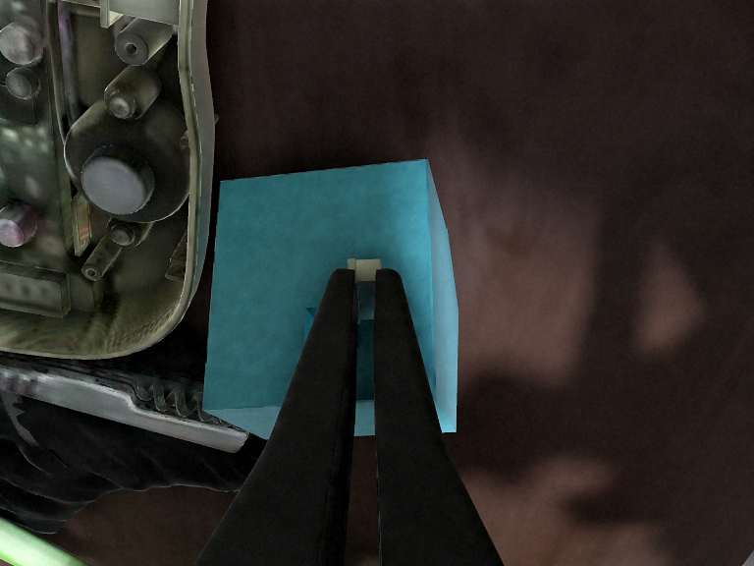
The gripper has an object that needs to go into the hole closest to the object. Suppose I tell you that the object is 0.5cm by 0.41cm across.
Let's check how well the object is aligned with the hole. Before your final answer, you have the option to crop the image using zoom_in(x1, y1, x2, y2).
zoom_in(230, 170, 480, 420)
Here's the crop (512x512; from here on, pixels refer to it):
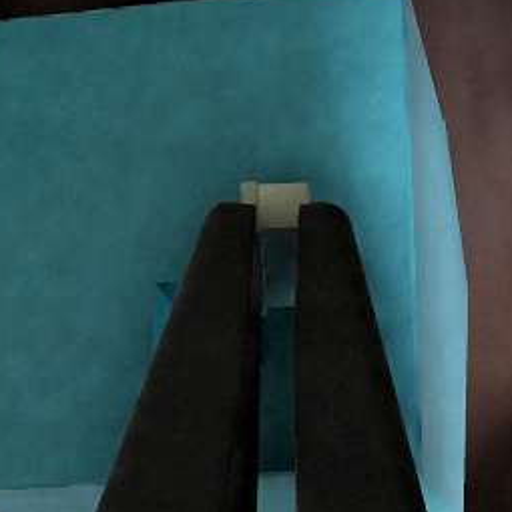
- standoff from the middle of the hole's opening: 2 mm

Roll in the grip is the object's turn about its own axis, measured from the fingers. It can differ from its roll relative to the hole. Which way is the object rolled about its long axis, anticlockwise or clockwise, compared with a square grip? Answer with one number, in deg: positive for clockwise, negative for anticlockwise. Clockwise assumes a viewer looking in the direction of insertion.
-4
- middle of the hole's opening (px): (209, 328)
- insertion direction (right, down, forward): [0.20, 0.35, 0.92]

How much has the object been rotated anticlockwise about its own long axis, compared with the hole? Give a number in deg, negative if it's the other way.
3
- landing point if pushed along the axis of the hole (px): (286, 298)
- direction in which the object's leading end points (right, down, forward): [0.00, 0.37, 0.93]
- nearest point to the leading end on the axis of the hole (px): (201, 320)

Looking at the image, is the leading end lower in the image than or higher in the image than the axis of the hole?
higher

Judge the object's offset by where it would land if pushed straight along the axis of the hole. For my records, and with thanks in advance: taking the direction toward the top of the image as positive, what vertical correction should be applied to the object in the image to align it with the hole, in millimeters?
-2 mm
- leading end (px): (280, 289)

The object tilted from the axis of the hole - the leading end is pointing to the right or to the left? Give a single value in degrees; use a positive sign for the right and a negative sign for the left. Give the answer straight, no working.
-11

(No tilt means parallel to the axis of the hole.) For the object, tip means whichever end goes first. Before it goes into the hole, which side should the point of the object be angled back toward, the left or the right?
It should be angled back toward the right.
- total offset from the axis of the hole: 7 mm
